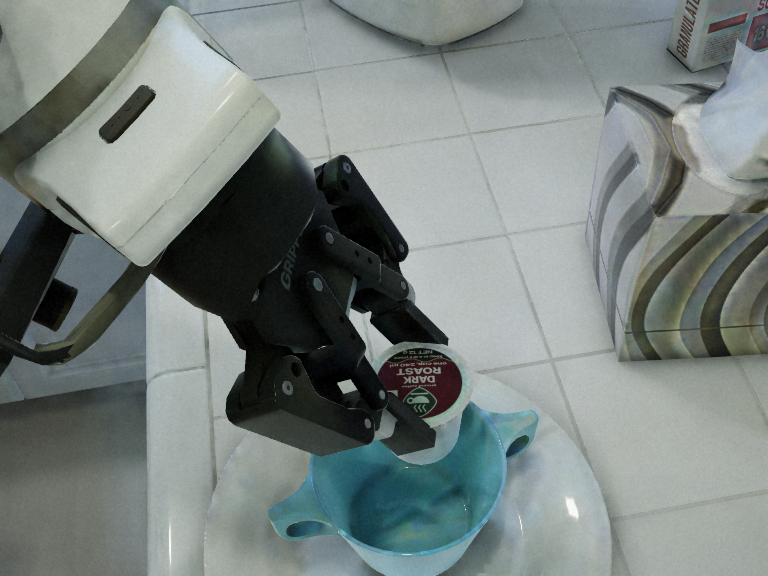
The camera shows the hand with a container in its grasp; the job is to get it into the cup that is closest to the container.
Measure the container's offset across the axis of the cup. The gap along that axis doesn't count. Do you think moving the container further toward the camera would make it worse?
No

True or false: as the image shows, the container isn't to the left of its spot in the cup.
True
